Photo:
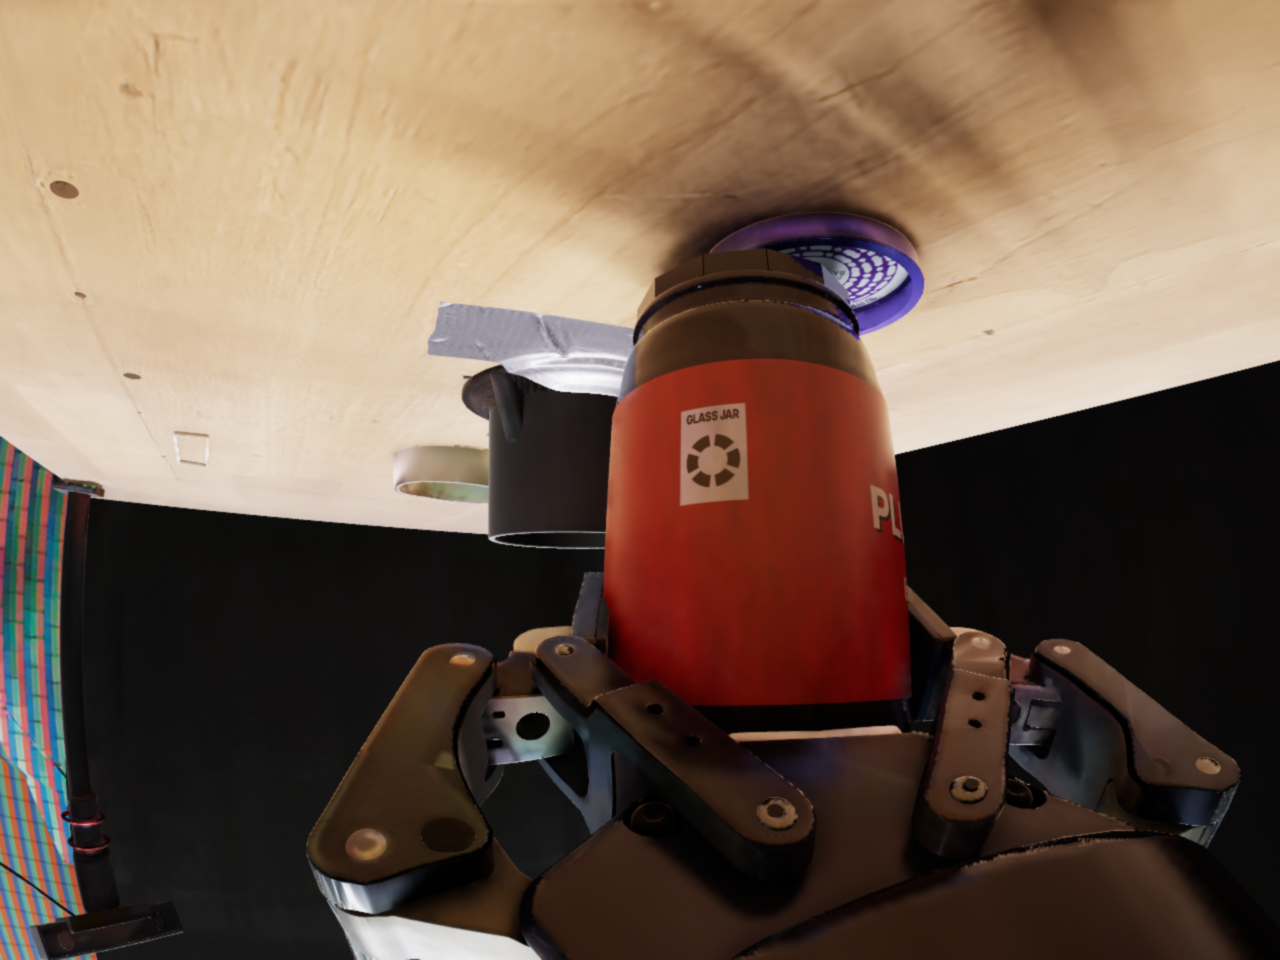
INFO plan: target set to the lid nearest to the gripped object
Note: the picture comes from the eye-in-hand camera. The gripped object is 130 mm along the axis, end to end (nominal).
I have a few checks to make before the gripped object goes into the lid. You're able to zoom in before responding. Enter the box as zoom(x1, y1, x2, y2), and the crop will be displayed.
zoom(250, 100, 1000, 850)
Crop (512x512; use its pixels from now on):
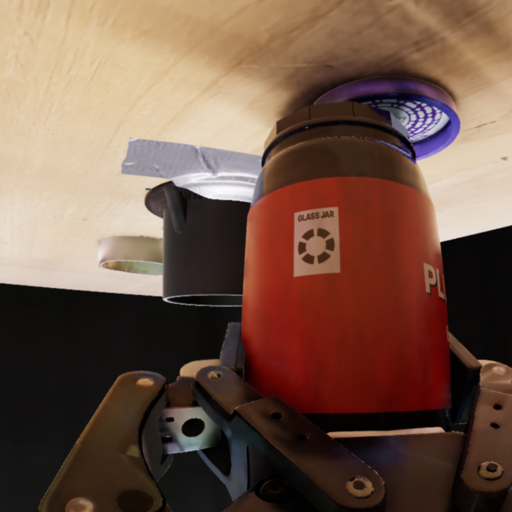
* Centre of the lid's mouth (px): (383, 135)
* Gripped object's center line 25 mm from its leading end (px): (340, 198)
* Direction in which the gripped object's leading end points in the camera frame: [0.03, -0.95, 0.33]
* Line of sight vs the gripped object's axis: 56°
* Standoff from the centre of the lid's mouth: 6.0 mm
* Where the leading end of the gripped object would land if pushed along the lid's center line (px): (336, 132)
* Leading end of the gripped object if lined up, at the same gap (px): (385, 147)
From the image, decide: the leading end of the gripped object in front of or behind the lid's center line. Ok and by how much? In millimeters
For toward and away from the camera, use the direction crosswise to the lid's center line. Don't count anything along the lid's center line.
6.2 mm in front
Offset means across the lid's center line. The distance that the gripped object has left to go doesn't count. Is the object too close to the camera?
Yes.
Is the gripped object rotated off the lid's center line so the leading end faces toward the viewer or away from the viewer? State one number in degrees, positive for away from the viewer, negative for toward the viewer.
8
